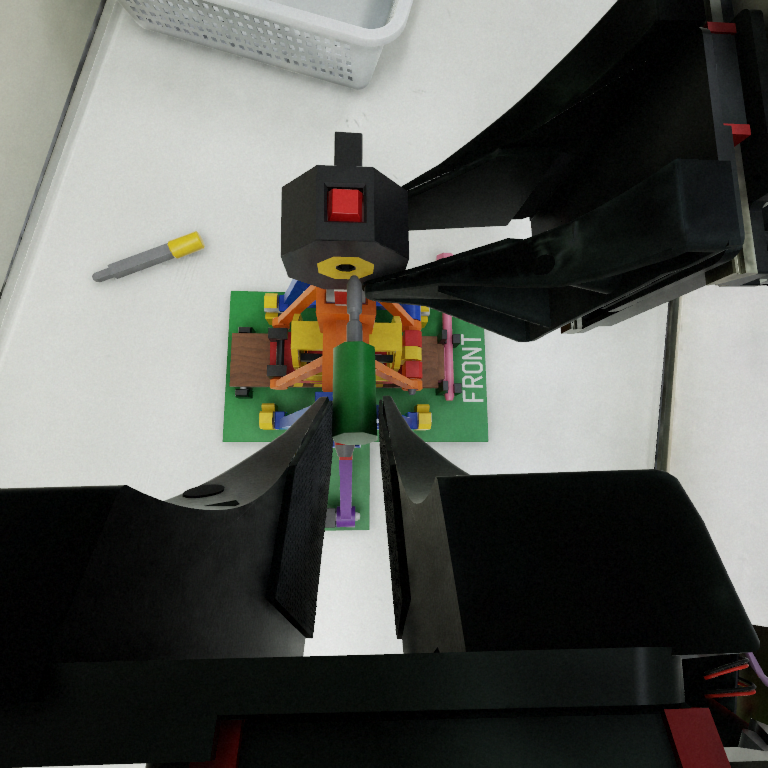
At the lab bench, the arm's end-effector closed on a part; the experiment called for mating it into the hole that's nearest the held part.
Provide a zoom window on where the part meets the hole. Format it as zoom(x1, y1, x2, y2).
zoom(310, 260, 410, 360)
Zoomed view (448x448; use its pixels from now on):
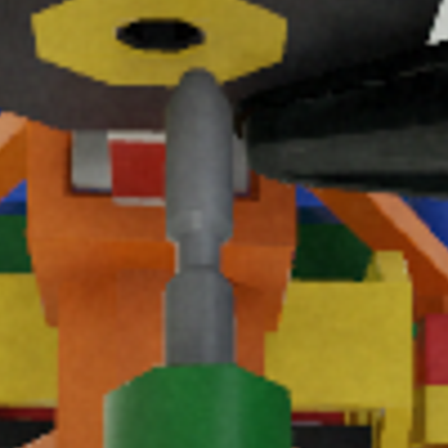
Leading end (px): [198, 75]
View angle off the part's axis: 52.7°

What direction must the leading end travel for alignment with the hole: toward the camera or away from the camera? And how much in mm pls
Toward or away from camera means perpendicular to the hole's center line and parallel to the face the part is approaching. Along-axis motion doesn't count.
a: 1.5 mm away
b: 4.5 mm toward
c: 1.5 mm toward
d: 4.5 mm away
c
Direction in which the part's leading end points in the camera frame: [-0.03, -0.92, 0.40]
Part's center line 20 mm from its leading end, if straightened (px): [201, 293]

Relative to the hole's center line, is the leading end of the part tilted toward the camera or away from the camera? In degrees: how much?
15.7° away

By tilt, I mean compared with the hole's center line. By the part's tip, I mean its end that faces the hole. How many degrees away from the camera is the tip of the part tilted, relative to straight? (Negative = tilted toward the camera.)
15.7°
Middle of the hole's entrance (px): [160, 37]
